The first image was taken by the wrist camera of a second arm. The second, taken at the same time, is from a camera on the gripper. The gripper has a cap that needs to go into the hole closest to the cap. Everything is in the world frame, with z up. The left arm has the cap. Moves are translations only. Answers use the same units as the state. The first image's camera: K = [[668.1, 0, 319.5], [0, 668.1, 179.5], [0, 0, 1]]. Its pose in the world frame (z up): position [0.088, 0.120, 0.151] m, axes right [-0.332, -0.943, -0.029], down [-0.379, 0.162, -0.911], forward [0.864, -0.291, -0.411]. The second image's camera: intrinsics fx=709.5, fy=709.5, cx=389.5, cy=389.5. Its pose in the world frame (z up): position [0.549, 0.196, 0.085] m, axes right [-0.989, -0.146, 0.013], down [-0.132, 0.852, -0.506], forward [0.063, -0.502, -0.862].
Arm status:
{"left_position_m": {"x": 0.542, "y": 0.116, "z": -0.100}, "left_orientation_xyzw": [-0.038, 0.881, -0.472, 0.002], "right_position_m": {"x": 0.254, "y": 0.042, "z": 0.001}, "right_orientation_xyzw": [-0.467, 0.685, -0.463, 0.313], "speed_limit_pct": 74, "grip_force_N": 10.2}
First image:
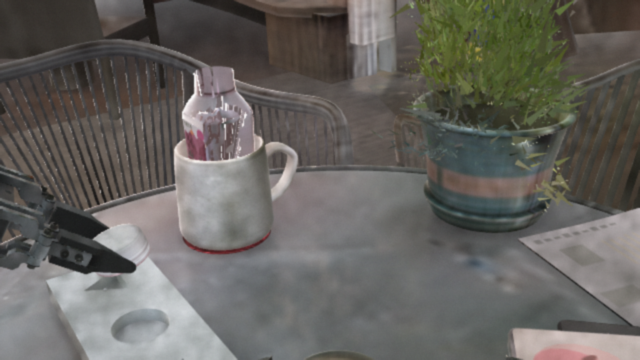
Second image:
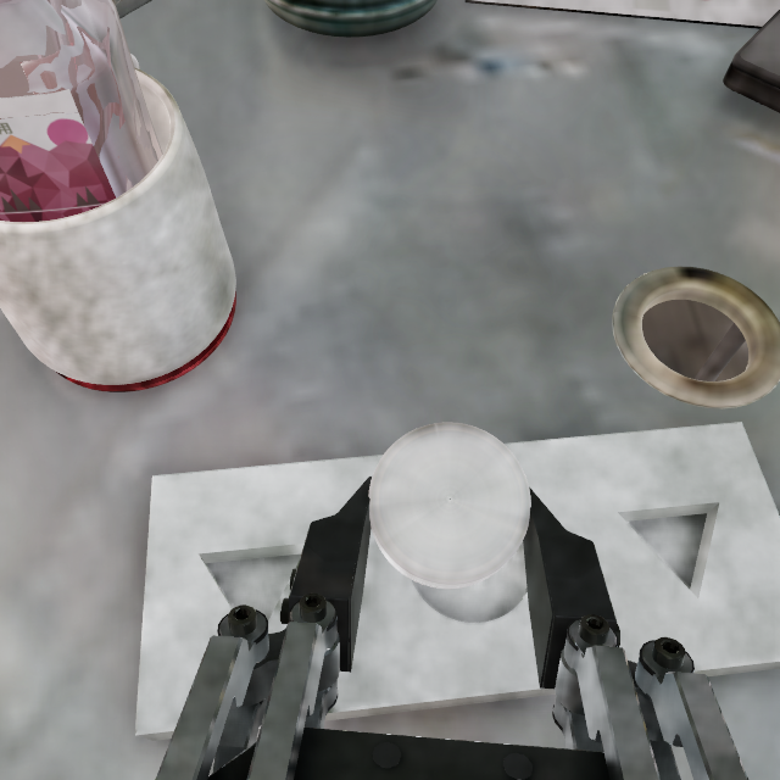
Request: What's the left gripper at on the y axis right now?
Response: 0.116 m

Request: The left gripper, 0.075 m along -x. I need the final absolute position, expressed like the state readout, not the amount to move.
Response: {"x": 0.467, "y": 0.116, "z": -0.100}

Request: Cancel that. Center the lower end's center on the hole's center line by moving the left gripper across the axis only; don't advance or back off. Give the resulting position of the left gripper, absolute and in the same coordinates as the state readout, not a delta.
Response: {"x": 0.530, "y": 0.112, "z": -0.100}
